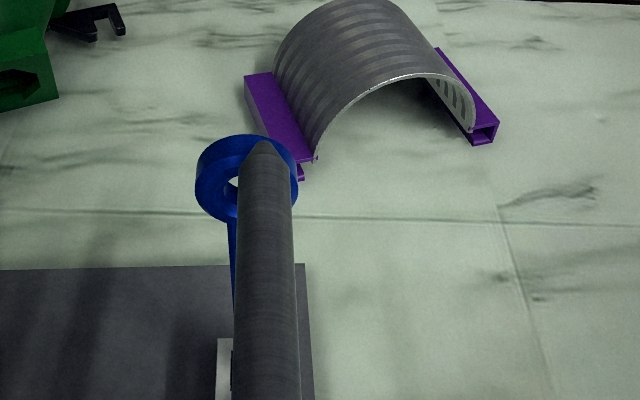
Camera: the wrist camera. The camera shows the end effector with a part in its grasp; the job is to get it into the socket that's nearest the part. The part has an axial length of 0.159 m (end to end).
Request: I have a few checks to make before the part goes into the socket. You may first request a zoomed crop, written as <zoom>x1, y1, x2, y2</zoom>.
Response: <zoom>130, 0, 450, 320</zoom>
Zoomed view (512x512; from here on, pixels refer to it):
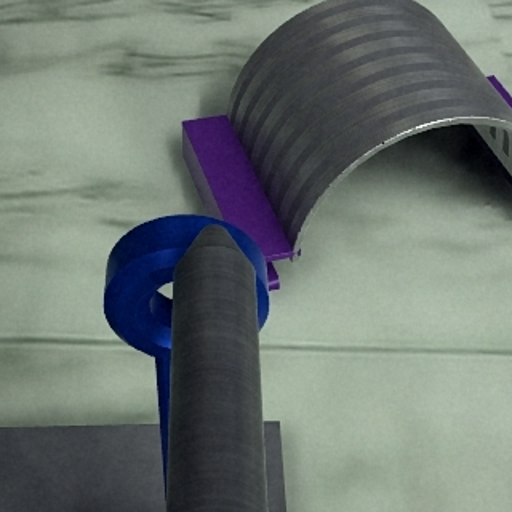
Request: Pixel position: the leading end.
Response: [214, 233]
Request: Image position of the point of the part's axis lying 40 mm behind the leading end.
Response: [216, 449]
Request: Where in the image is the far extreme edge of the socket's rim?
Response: [187, 348]
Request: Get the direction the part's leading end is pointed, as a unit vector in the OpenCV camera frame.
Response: [-0.07, -0.73, 0.68]
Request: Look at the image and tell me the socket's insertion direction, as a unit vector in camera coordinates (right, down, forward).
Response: [-0.08, -0.74, 0.67]
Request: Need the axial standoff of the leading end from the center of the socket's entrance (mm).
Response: 1.1 mm
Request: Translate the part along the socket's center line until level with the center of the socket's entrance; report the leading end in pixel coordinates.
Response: [214, 228]
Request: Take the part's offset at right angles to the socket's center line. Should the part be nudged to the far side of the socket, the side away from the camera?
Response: Yes
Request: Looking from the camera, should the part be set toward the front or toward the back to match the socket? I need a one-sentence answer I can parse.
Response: It should be set toward the back.
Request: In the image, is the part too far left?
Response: No
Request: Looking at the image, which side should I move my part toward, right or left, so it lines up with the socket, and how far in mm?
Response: Left, 4.4 mm
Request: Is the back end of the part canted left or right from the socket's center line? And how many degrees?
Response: 0 deg
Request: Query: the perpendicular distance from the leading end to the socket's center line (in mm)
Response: 20.4 mm
